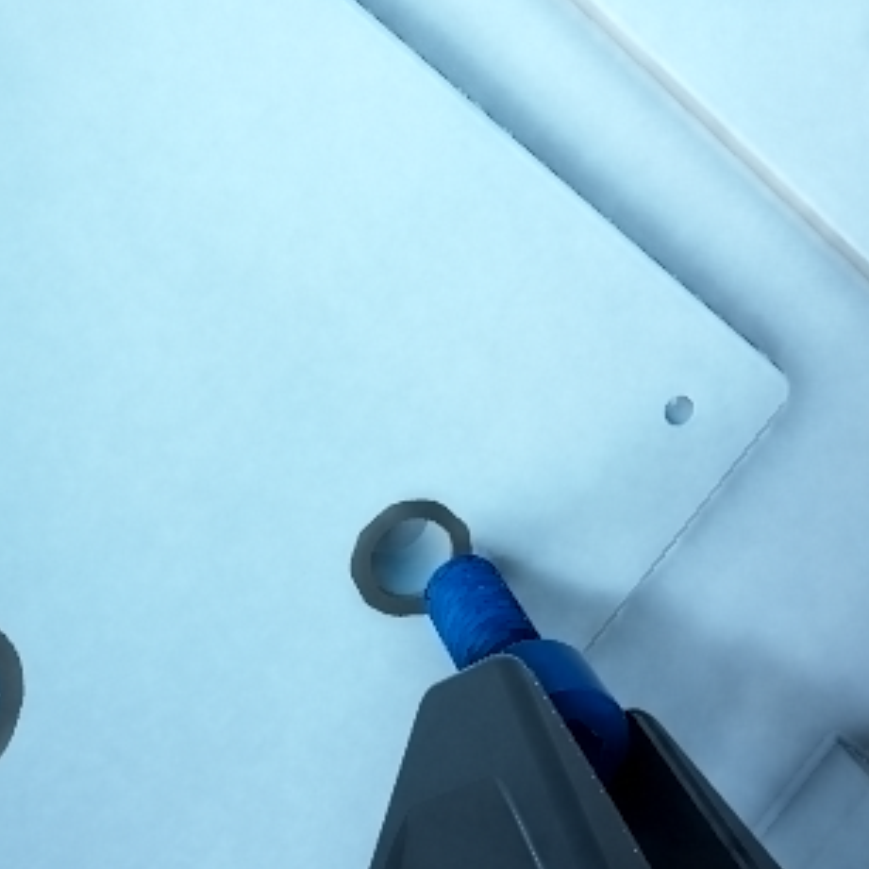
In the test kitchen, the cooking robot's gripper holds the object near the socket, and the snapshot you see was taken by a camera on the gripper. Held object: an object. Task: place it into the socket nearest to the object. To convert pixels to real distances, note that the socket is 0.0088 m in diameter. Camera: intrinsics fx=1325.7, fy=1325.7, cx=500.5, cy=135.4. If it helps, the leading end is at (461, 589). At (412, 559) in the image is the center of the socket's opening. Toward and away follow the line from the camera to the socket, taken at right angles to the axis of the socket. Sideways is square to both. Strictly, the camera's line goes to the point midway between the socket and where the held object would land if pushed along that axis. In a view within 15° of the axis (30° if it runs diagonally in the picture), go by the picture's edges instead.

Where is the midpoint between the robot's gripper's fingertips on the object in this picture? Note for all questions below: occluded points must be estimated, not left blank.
(535, 696)
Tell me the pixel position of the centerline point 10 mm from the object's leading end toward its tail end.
(492, 642)
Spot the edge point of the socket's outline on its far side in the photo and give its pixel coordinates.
(429, 592)
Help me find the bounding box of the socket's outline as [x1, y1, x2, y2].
[370, 518, 453, 599]
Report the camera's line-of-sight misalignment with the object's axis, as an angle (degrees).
33°
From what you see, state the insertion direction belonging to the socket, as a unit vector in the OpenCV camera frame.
[-0.30, -0.18, 0.94]
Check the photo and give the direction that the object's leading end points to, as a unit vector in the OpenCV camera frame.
[-0.32, -0.17, 0.93]
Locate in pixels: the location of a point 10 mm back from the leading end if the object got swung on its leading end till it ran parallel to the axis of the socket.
(490, 643)
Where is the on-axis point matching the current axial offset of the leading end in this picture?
(423, 582)
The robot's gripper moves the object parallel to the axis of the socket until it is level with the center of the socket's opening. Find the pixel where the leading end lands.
(448, 566)
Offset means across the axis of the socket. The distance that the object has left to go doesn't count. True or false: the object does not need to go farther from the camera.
True
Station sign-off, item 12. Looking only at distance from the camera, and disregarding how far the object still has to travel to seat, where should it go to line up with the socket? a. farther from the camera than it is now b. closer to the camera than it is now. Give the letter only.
b
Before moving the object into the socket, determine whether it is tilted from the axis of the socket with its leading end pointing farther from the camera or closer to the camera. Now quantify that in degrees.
0°
